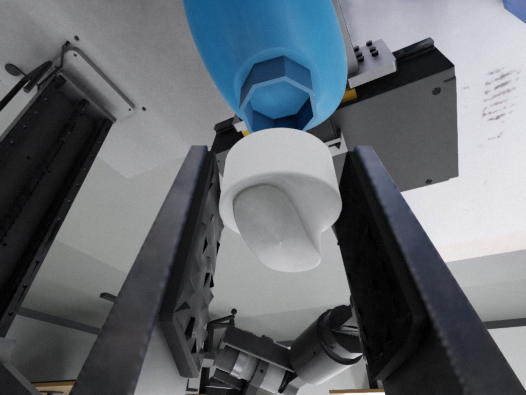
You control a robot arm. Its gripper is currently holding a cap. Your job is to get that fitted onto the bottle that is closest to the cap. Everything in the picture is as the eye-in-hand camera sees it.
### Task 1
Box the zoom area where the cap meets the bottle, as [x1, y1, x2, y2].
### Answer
[150, 40, 410, 300]
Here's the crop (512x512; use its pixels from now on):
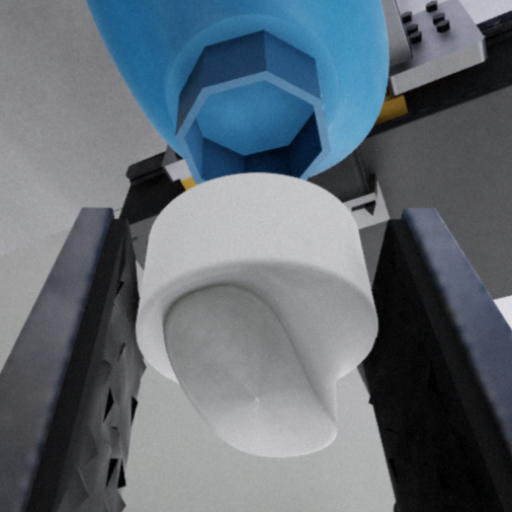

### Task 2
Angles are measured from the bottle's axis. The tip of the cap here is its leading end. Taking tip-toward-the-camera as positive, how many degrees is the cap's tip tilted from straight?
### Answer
1.6 degrees

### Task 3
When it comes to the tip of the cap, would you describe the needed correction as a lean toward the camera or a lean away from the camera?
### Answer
Away

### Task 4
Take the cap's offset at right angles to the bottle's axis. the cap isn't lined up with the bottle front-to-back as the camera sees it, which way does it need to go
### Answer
forward, toward the camera

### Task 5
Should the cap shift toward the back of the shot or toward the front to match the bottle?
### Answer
Toward the front
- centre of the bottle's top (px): (253, 144)
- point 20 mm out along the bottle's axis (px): (256, 226)
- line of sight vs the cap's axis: 48.5°
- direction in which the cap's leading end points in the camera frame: [0.01, -0.81, 0.59]
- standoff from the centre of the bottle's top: 23 mm
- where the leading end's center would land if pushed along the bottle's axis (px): (250, 158)
